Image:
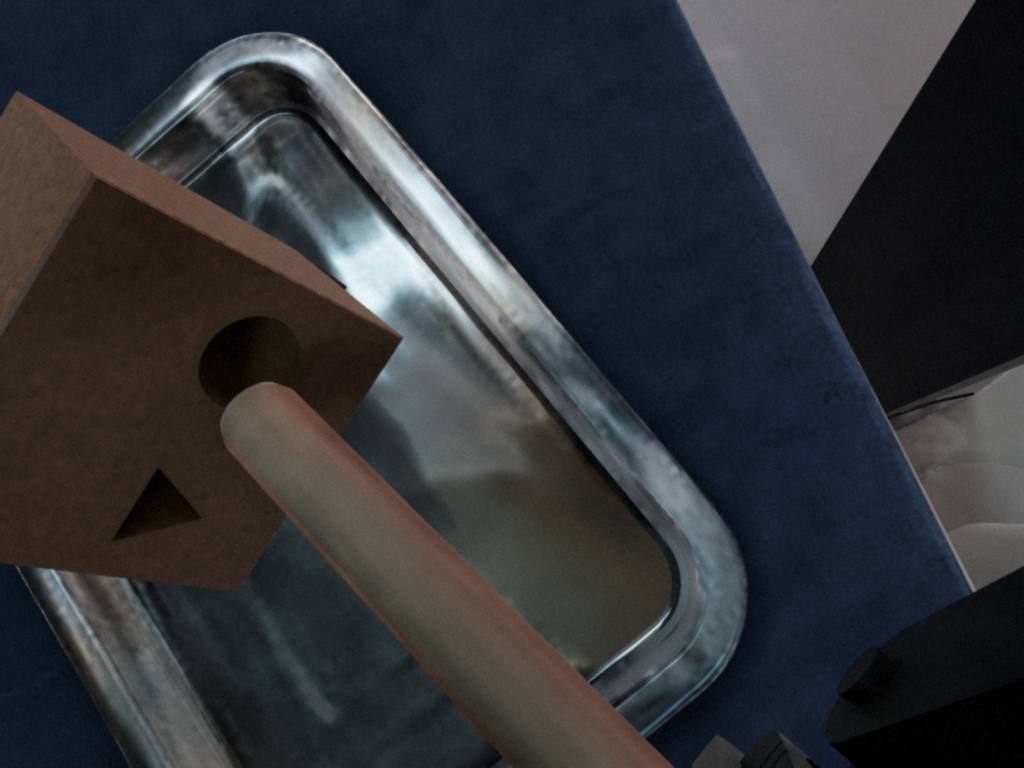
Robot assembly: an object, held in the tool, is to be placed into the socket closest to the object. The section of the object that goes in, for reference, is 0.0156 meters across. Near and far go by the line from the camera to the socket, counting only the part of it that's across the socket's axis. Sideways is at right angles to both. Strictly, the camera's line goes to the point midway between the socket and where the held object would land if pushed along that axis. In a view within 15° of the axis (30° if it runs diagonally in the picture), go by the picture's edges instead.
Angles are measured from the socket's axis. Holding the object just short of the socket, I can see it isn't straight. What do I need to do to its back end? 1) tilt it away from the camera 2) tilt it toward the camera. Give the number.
2
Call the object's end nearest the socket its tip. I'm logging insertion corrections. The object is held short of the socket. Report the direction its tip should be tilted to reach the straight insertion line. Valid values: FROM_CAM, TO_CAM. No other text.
FROM_CAM
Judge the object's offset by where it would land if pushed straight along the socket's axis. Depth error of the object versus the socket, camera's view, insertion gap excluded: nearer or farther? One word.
nearer
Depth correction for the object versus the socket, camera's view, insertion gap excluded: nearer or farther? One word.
farther
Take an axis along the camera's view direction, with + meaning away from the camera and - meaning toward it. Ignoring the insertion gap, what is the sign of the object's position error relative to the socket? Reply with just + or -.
-
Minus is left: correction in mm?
5.7 mm
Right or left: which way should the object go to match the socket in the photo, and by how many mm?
Right, 5.7 mm
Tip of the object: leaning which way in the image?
Left
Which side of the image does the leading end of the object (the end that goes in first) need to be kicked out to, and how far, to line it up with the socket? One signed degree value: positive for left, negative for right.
-3°
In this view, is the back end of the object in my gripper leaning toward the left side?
No
